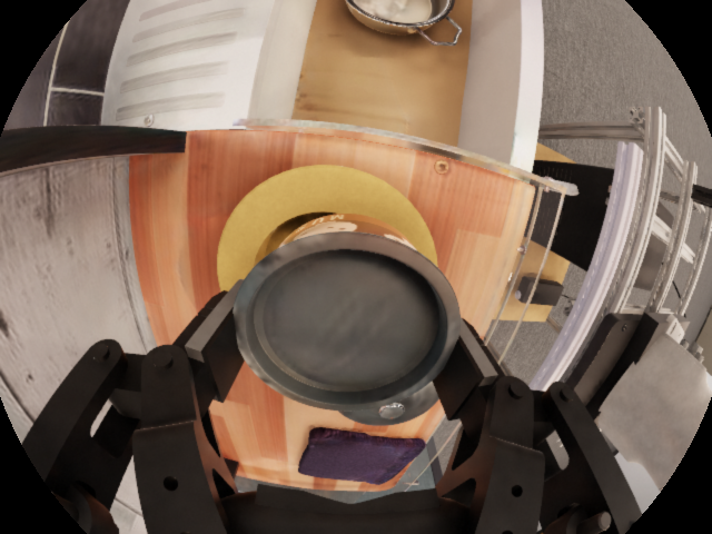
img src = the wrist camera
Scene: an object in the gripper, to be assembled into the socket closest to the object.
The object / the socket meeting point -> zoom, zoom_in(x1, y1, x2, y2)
zoom_in(160, 70, 520, 430)
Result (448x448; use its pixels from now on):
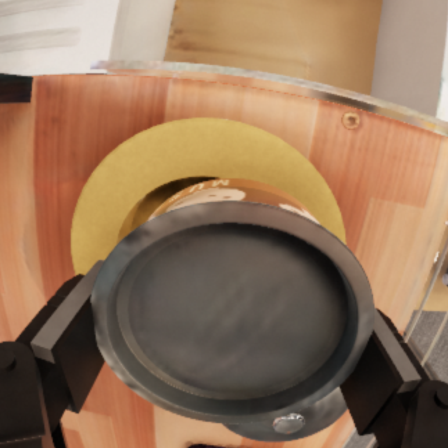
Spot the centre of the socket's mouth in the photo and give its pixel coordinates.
[204, 268]
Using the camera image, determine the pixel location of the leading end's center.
[232, 275]
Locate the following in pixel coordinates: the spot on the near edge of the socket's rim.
[212, 176]
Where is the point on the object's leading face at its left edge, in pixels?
[134, 265]
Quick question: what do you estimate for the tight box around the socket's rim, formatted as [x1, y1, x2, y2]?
[115, 176, 296, 340]
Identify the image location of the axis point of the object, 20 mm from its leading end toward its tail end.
[231, 315]
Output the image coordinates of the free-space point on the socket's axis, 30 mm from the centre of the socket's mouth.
[195, 316]
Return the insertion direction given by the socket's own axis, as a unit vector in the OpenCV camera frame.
[-0.03, -0.38, 0.93]
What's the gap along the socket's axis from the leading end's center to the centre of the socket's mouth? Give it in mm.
14.8 mm
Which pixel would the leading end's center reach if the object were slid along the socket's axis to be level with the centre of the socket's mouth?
[232, 256]
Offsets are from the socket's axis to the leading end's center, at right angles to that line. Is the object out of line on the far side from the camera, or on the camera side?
On the camera side, 5.9 mm.
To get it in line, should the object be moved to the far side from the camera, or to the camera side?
To the far side from the camera, 5.9 mm.
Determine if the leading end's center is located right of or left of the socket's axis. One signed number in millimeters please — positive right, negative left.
9.5
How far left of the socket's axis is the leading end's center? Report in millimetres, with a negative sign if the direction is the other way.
-9.5
